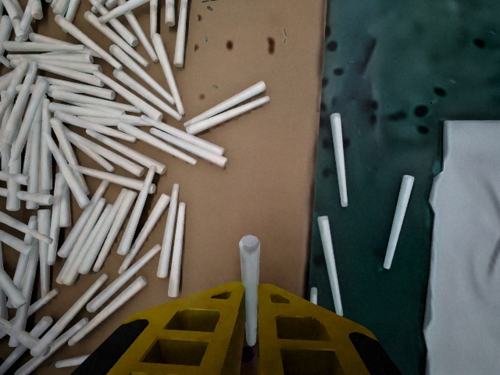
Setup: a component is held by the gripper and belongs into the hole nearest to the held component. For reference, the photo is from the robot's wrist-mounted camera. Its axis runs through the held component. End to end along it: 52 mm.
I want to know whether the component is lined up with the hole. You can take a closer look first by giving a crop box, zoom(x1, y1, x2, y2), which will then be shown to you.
zoom(200, 245, 330, 375)
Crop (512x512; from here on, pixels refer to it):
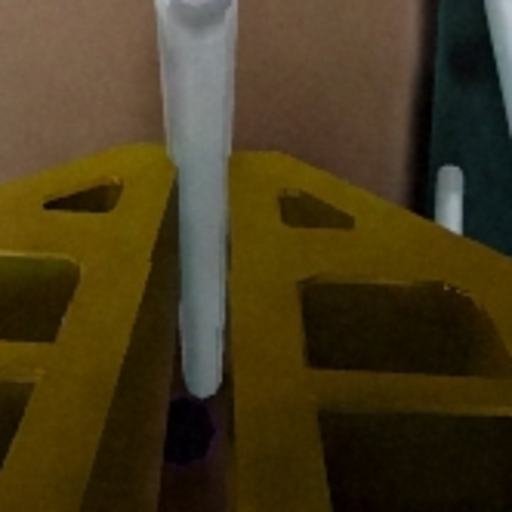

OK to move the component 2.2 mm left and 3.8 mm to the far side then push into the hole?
No. That move goes the wrong way. Swing the component's tail end 5.2° to the far side, pivoting on its leading end. Move the component 2.2 mm left and 3.8 mm to the near side. Then push it straight in.
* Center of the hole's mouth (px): (180, 430)
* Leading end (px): (202, 384)
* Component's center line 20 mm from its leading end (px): (200, 256)
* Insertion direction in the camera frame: [0.02, 0.89, 0.46]
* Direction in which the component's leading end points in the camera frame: [0.01, 0.84, 0.54]
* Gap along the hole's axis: 1.0 mm
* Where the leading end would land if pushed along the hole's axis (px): (202, 391)
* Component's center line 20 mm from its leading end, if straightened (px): (199, 237)
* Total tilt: 5.2°
